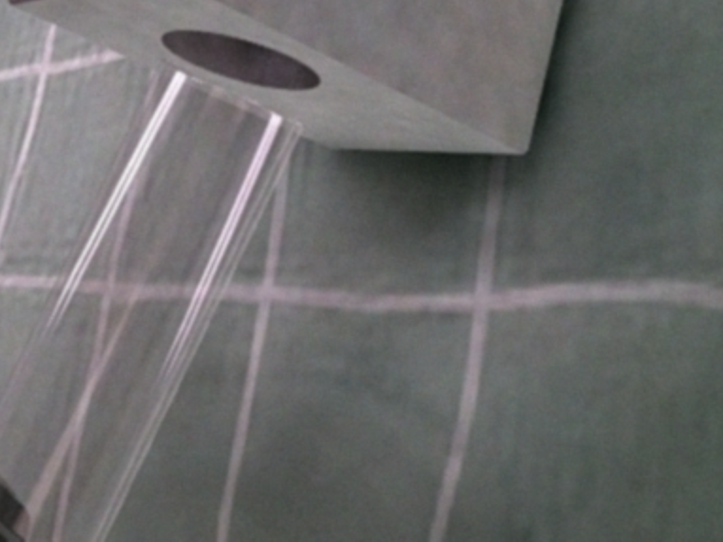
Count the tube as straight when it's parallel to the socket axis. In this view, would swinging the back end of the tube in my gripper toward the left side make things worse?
Yes
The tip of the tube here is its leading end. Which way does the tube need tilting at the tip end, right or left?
Left
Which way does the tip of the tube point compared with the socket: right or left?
Right
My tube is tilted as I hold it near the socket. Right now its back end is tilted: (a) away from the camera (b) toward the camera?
a
